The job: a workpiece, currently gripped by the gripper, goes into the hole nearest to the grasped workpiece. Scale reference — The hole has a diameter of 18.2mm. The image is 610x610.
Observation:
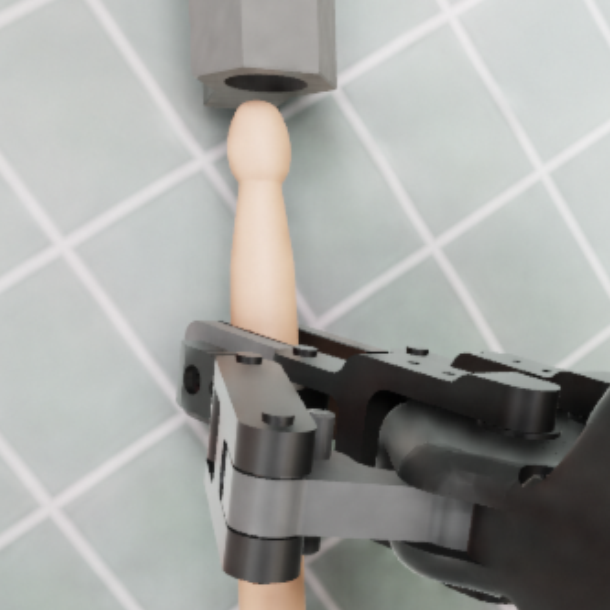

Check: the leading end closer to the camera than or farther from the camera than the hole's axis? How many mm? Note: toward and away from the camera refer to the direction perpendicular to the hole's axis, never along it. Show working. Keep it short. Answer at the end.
Leading end at (257, 101), hole at (266, 83)
Gap along the axis ≈ 3.5 mm
Pushed straight in, it lands at (257, 85)
Its miss has a component of 2.2 px farther from the camera
Scale that way ≈ 0.98 px/mm
Offset = 2.2 / 0.98 = 2.2 mm
Answer: 2.2 mm farther
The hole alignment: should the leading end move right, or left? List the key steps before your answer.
Leading end at (257, 101), hole at (266, 83)
Gap along the axis ≈ 3.5 mm
Pushed straight in, it lands at (257, 85)
Its miss has a component of 9.1 px left
Scale that way ≈ 4.6 px/mm
Offset = 9.1 / 4.6 = 2.0 mm
Answer: right
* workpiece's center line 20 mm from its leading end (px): (260, 192)
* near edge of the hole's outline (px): (266, 74)
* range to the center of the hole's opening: 29.1 cm
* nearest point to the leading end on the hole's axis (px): (266, 99)
